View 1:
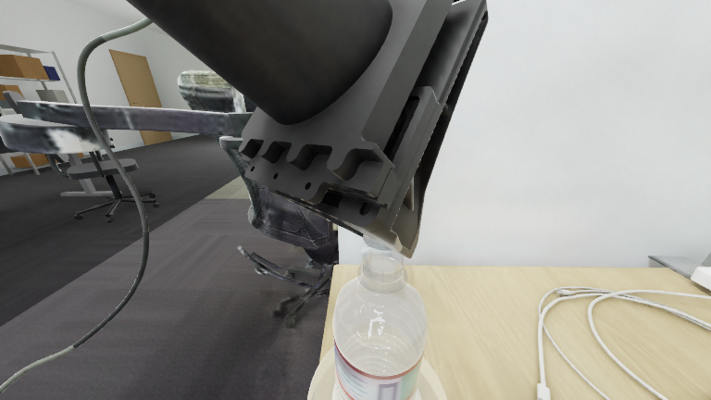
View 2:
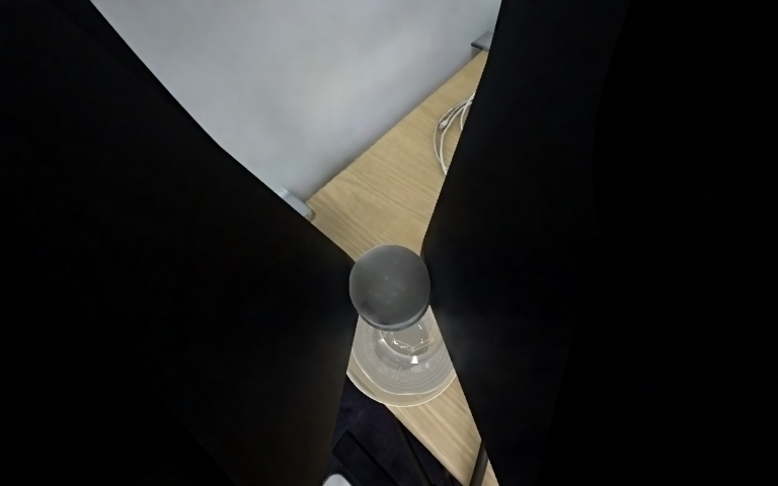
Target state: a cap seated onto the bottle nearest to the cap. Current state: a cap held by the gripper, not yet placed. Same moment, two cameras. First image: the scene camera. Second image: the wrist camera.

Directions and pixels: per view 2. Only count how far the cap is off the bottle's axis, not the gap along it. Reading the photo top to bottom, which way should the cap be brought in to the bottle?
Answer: Toward the bottom

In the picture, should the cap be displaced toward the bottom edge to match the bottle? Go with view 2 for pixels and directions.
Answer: Yes

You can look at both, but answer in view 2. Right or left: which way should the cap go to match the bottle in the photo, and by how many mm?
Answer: Right, 7.5 mm

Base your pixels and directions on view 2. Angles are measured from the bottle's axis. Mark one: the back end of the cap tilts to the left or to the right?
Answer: left
